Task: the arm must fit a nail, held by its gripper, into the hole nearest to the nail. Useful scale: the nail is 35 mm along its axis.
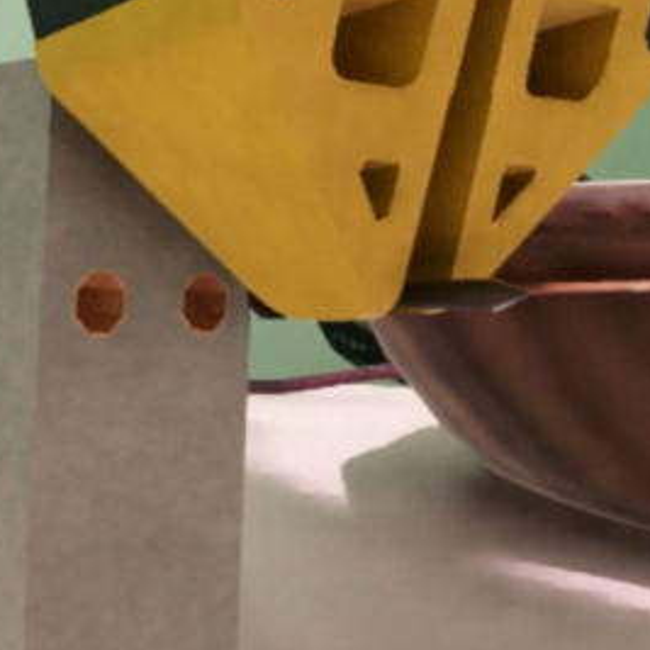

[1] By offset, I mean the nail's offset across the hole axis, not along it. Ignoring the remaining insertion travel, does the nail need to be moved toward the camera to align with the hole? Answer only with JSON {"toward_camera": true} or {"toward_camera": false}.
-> {"toward_camera": true}

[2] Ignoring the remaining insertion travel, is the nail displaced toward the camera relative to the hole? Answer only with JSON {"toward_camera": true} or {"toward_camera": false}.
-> {"toward_camera": false}

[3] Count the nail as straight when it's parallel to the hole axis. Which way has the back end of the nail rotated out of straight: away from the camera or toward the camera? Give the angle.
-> Toward the camera, 5.6°

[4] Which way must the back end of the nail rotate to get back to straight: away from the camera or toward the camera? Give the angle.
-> Away from the camera, 5.6°

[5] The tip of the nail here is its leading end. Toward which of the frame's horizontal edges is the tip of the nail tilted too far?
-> Toward the bottom edge

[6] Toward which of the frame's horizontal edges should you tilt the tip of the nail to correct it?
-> Toward the top edge

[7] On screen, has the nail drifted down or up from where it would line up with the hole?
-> Up

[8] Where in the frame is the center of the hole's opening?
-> (205, 303)

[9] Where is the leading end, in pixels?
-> (267, 294)

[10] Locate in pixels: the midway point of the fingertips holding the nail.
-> (377, 318)

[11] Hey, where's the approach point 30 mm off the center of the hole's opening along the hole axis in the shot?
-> (418, 331)

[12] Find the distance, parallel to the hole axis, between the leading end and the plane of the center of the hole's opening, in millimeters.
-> 7.3 mm

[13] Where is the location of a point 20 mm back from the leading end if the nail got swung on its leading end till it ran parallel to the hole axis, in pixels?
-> (414, 310)

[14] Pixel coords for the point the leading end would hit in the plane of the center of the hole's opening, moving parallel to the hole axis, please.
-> (222, 289)
